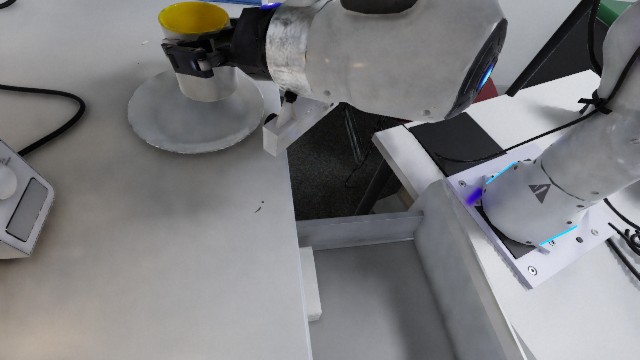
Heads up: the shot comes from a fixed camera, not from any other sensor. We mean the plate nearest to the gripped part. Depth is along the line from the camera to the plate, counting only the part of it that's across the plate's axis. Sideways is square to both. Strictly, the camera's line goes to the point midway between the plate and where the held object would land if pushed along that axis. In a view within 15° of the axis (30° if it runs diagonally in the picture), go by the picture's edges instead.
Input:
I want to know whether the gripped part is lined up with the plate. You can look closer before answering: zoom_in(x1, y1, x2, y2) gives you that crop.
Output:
zoom_in(110, 0, 350, 240)
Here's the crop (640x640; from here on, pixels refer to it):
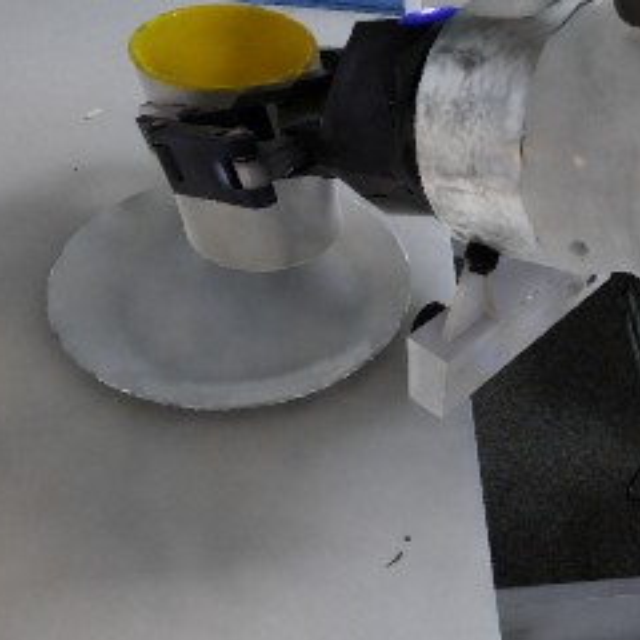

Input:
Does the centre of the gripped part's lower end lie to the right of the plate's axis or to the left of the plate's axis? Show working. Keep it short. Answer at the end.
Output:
Leading end at [266, 224], plate at [239, 276]
Gap along the axis ≈ 16.2 mm
Pushed straight in, it lands at [271, 248]
Its miss has a component of 37.8 px right
Scale that way ≈ 1.88 px/mm
Offset = 37.8 / 1.88 = 20.1 mm
Final answer: right

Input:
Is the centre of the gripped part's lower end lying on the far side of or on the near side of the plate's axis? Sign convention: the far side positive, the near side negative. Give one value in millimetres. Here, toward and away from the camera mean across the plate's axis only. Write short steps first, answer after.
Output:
Leading end at [266, 224], plate at [239, 276]
Gap along the axis ≈ 16.2 mm
Pushed straight in, it lands at [271, 248]
Its miss has a component of 24.0 px to the far side
Scale that way ≈ 1.2 px/mm
Offset = 24.0 / 1.2 = 20.0 mm
Final answer: 20.0
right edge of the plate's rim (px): [402, 256]
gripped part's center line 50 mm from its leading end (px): [247, 139]
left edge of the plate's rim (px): [52, 299]
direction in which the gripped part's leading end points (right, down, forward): [-0.11, 0.59, 0.80]
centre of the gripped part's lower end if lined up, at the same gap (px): [233, 252]
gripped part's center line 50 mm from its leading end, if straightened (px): [249, 141]
